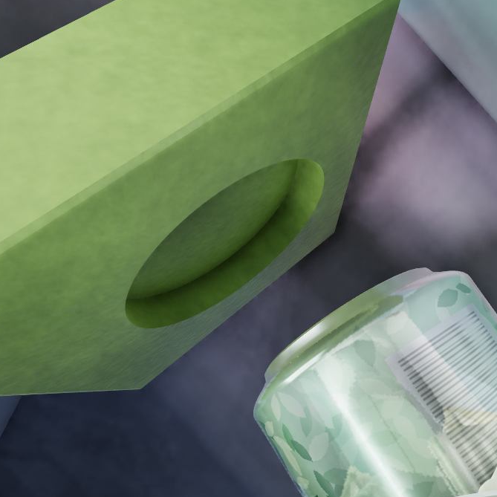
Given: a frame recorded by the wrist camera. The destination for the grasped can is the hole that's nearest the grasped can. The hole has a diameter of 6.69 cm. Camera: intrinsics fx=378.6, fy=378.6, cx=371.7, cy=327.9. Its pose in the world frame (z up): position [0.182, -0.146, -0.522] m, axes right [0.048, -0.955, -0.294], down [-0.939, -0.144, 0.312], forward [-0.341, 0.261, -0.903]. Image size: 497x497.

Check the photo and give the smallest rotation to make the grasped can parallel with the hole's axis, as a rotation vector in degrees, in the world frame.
[8, -8, 4]

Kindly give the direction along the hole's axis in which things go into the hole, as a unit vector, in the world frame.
[0.68, 0.74, 0.00]

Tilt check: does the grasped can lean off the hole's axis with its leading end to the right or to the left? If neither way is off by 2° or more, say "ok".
right

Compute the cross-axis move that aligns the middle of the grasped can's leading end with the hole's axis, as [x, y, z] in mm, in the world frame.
[-9.3, 8.6, -3.7]

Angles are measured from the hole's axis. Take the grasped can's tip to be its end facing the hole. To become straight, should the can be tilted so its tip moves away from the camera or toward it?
It should be tilted so its tip moves toward the camera.

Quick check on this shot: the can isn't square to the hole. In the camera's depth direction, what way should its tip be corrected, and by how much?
Toward the camera, 8°

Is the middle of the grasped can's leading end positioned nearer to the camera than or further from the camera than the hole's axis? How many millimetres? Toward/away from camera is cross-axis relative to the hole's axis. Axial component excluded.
9.6 mm nearer

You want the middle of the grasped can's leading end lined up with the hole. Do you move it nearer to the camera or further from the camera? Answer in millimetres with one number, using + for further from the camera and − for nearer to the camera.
+9.6

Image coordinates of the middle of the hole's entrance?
(237, 250)

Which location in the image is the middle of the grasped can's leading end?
(348, 323)

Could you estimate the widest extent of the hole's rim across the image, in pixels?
245

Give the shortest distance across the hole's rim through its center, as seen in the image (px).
89

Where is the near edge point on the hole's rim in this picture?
(193, 211)

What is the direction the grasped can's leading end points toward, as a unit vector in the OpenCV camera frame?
[-0.55, -0.83, 0.11]

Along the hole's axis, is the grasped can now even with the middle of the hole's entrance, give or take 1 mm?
no

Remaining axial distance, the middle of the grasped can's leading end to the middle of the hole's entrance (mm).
37.2 mm

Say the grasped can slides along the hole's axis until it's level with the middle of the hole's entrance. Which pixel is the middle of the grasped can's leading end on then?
(254, 219)
